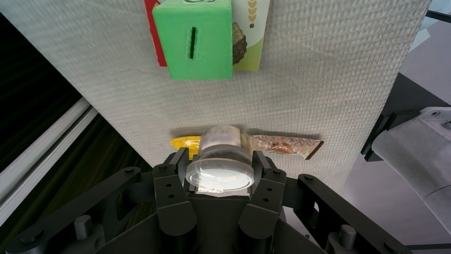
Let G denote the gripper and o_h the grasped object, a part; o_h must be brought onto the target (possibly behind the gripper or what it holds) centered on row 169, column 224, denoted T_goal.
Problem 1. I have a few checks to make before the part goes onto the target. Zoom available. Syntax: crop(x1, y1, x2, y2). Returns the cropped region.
crop(180, 90, 300, 210)
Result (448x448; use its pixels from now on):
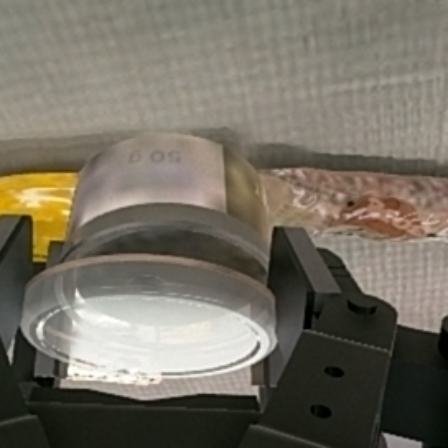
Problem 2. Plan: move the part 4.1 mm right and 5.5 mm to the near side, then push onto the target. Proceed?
No. That move goes the wrong way. Swing the part's rear end 10° to the near side, pivoting on its leading end. Move the part 4.1 mm right and 5.5 mm to the far side. Then slide it straight on.
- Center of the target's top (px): (167, 296)
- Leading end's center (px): (150, 310)
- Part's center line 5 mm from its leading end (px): (149, 330)
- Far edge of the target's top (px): (165, 353)
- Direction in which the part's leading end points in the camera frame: [0.04, -0.81, 0.59]
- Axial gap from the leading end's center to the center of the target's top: 7.4 mm
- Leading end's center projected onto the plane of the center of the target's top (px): (151, 284)
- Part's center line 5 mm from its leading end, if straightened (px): (150, 328)
